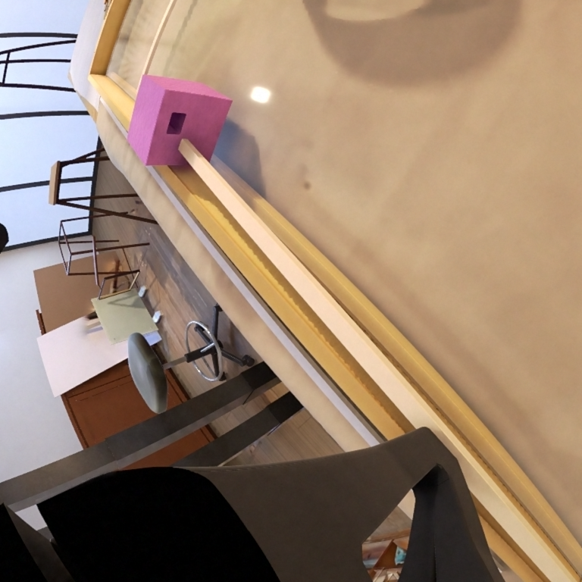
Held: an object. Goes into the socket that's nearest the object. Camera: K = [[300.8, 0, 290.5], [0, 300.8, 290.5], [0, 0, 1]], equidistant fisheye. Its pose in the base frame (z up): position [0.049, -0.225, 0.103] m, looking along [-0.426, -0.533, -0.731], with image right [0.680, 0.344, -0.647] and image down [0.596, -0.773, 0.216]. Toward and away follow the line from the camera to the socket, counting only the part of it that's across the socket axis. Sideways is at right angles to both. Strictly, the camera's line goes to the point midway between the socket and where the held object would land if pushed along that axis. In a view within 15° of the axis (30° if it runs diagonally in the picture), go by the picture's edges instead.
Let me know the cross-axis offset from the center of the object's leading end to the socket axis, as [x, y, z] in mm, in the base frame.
[1.3, 9.3, 5.9]
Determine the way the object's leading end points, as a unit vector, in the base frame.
[-0.99, 0.13, -0.05]
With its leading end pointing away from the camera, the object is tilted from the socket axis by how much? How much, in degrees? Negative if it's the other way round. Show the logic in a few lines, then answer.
If it were straight, the object would be seen about 35° from end-on
It's seen about 33° from end-on
Its back end leans 35 - 33 = 2° nearer to the camera, so its leading end points further from the camera
So: +2
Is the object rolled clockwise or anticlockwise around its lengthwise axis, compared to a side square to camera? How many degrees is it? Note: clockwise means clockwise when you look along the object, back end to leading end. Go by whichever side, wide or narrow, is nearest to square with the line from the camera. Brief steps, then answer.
Across its leading end, its midline runs from (180, 150) to (184, 138)
Square to the camera, that would run from (178, 148) to (187, 140)
So it's rolled about 33° anticlockwise
So: anticlockwise, 33 degrees
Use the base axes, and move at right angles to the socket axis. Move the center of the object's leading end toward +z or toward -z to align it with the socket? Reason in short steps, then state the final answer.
Move to the right ≈ 4.8 mm, along [0.12, 0.84, -0.53]
Move further from the camera ≈ -10.0 mm, along [-0.08, -0.52, -0.85]
z: 4.8 × -0.53 + -10.0 × -0.85 = 6.0 mm
So: +z
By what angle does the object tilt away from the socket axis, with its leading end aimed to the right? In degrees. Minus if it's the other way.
+1
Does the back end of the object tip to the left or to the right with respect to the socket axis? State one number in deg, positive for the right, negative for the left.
-1
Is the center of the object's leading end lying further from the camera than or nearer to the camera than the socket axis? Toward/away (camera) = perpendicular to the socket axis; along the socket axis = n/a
further
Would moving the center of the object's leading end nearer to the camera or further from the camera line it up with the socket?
nearer
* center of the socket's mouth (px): (176, 123)
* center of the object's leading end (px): (182, 144)
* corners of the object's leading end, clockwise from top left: (181, 138), (187, 139), (183, 150), (177, 149)
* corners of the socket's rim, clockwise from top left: (172, 112), (186, 113), (180, 134), (165, 134)
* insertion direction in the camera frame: [-0.62, -0.70, 0.35]
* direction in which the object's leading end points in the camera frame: [-0.60, -0.70, 0.39]
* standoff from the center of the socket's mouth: 1.9 mm
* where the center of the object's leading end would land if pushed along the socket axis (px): (181, 142)
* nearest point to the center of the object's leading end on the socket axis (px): (177, 125)
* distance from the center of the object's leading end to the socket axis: 11.1 mm
